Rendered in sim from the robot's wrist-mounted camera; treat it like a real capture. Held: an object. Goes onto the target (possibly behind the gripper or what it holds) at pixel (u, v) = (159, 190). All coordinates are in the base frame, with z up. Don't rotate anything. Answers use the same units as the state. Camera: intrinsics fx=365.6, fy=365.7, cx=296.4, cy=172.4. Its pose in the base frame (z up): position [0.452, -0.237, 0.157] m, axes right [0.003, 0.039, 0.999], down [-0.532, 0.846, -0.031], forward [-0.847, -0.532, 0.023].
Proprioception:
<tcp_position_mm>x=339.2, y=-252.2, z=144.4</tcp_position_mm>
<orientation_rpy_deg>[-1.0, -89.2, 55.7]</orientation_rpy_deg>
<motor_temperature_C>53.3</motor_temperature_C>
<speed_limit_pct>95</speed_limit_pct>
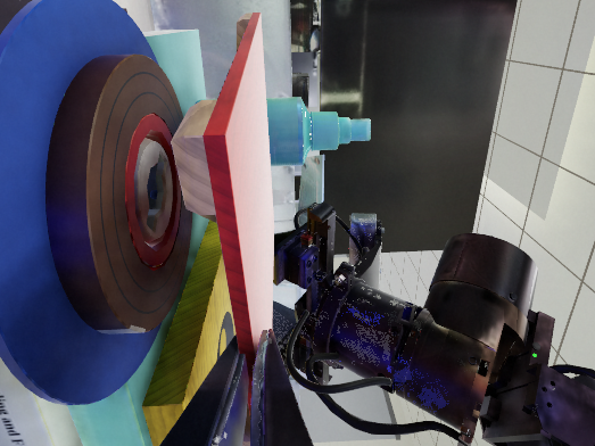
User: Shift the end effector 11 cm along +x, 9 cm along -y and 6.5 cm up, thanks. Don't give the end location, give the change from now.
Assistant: x=110.0, y=-90.0, z=65.0
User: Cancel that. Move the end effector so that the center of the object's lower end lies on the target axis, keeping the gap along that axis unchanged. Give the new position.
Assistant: x=359.3, y=-250.0, z=144.4
